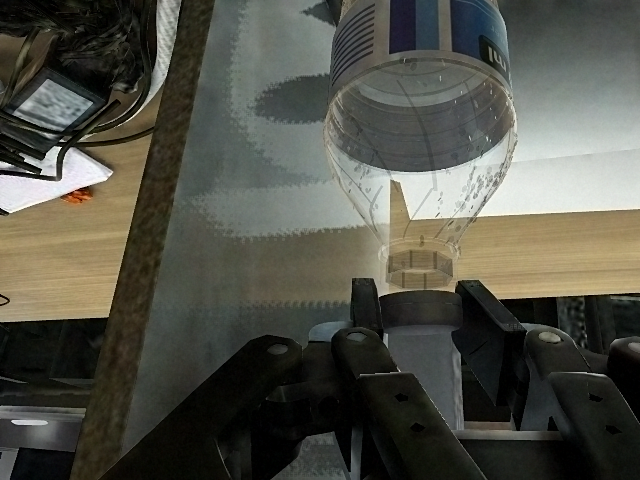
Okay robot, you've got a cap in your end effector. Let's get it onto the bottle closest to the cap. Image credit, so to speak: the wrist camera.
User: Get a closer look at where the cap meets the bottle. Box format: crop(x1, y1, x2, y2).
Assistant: crop(350, 220, 500, 370)
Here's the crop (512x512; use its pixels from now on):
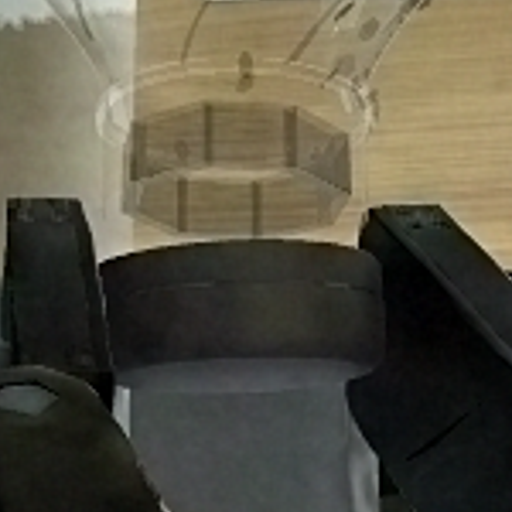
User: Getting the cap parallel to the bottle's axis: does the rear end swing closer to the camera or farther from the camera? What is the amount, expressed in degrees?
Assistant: Closer, 7°
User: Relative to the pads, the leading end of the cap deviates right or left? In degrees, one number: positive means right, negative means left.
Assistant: -1
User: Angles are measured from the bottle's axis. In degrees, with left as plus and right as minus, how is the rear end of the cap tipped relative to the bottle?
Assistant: -4°
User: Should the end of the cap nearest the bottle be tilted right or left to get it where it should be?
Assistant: right
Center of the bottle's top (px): (233, 204)
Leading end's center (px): (229, 269)
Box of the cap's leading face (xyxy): [83, 238, 380, 297]
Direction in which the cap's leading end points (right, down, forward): [-0.01, -0.95, 0.31]
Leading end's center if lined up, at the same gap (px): (233, 268)
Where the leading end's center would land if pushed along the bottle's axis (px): (229, 206)
